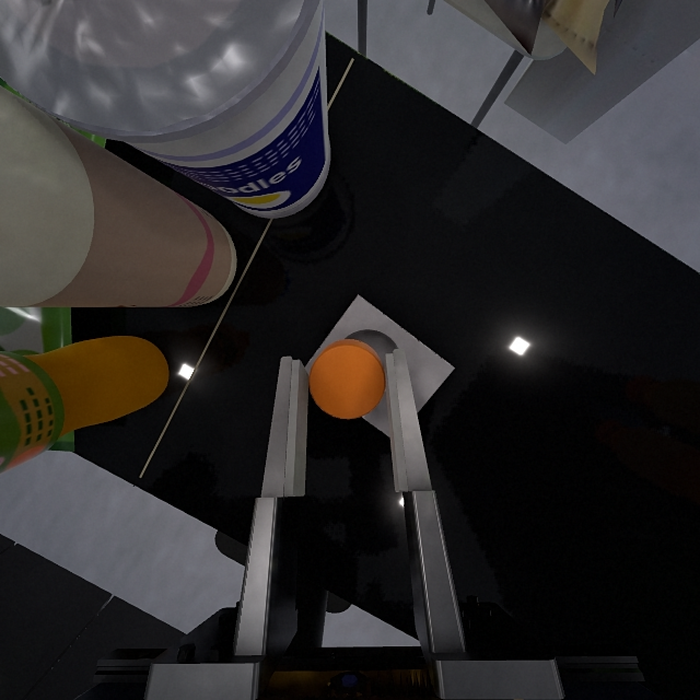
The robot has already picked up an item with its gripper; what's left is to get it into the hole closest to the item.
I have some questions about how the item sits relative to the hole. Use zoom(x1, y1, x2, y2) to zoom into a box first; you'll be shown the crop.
zoom(230, 270, 420, 460)
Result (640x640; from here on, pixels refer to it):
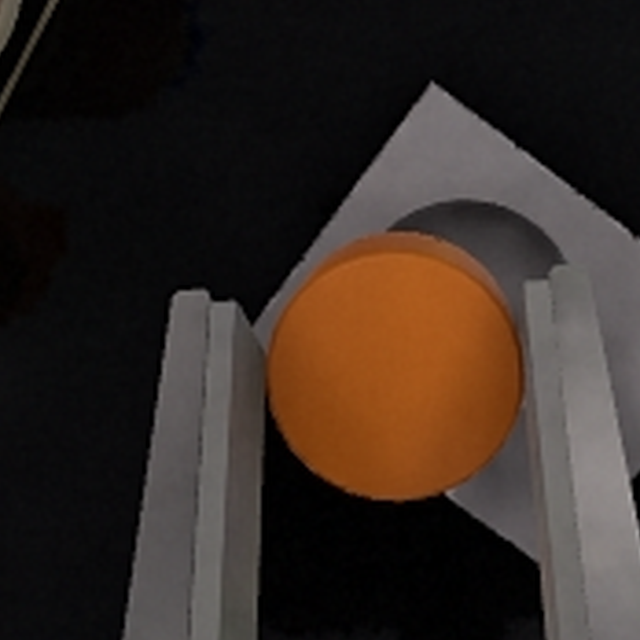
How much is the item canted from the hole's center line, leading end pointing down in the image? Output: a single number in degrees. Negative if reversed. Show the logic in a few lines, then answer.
Leading end at (400, 346)
10 mm back along its center line: (397, 363)
If it were straight, that would be at (396, 364)
The difference has a component of 0.2 px up in the image
At about 7.51 px/mm, that's 0.2 / 7.51 = 0.0 mm
Its tail end leans asin(0.0 / 10) = 0° that way
So: 0
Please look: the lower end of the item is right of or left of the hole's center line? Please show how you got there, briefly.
Leading end at (400, 346), hole at (463, 313)
Gap along the axis ≈ 18.7 mm
Pushed straight in, it lands at (405, 319)
Its miss has a component of 58.5 px left
Scale that way ≈ 6.29 px/mm
Offset = 58.5 / 6.29 = 9.3 mm
So: left
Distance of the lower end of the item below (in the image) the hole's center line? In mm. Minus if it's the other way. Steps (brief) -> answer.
Leading end at (400, 346), hole at (463, 313)
Gap along the axis ≈ 18.7 mm
Pushed straight in, it lands at (405, 319)
Its miss has a component of 6.4 px down in the image
Scale that way ≈ 6.17 px/mm
Offset = 6.4 / 6.17 = 1.0 mm
So: 1.0
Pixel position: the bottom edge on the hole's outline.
(462, 423)
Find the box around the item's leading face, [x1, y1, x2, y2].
[285, 231, 516, 457]
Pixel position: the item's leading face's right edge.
(516, 347)
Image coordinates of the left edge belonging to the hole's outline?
(349, 312)
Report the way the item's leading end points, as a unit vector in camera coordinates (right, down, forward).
[0.04, -0.15, 0.99]
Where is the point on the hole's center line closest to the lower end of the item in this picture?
(466, 339)
